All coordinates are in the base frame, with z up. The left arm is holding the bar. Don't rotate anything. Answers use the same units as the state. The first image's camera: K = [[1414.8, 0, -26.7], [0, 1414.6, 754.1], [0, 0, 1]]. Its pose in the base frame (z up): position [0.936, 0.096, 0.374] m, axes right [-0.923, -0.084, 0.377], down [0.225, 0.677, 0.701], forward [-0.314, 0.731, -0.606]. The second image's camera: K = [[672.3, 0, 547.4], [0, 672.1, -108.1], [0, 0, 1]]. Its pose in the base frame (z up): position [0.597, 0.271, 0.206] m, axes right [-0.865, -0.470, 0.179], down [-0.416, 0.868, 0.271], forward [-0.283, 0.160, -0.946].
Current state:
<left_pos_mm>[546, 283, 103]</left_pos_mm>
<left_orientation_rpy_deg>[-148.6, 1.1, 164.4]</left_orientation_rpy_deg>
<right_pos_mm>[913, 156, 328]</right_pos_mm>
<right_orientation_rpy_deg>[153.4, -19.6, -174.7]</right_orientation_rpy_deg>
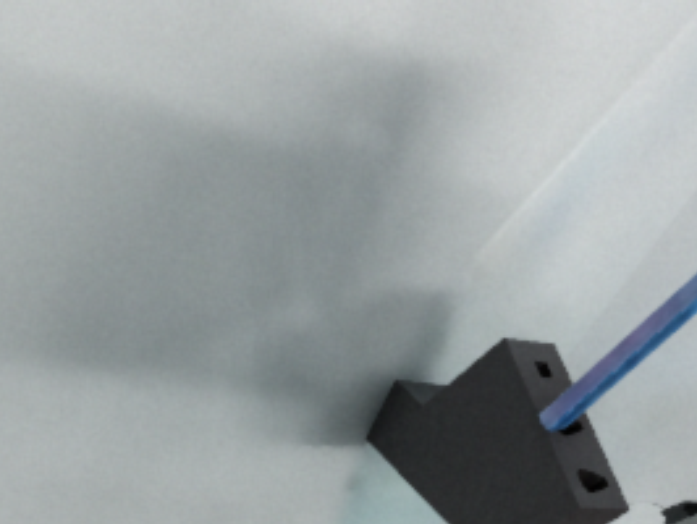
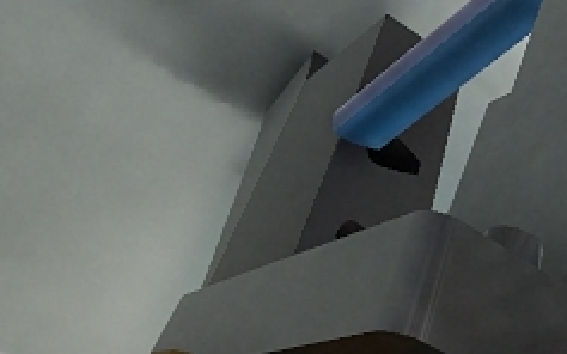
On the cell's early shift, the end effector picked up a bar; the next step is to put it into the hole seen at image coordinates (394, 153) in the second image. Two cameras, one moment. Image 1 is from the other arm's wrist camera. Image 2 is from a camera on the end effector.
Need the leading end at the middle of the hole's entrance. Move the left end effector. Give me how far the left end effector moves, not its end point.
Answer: [-11, 4, -3]
